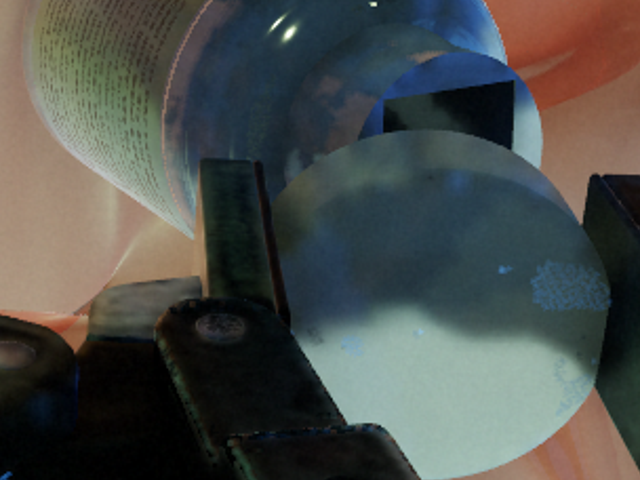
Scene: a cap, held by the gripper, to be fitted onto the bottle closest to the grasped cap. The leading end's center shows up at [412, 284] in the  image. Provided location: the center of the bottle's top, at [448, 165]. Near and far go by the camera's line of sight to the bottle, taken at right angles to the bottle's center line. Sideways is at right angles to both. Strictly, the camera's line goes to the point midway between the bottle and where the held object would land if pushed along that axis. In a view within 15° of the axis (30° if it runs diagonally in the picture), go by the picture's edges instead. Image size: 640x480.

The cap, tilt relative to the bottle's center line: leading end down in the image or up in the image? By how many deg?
up, 18°
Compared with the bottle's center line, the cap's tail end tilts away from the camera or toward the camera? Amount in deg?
toward, 19°
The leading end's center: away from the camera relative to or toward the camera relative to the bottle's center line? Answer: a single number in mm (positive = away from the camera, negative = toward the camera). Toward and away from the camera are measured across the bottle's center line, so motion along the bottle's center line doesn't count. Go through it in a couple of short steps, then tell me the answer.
Leading end at [412, 284], bottle at [448, 165]
Gap along the axis ≈ 20.8 mm
Pushed straight on, it lands at [317, 229]
Its miss has a component of 87.0 px toward the camera
Scale that way ≈ 6.04 px/mm
Offset = 87.0 / 6.04 = 14.4 mm
=> -14.4
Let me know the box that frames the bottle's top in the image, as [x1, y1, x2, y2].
[348, 50, 542, 275]
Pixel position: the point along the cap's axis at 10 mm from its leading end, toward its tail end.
[428, 328]
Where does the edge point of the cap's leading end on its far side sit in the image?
[544, 368]
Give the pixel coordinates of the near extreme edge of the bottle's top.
[364, 120]
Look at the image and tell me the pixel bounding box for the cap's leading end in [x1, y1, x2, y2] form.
[244, 129, 585, 426]
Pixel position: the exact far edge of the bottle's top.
[526, 207]
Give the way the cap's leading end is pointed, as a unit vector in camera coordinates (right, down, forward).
[0.06, -0.36, 0.93]
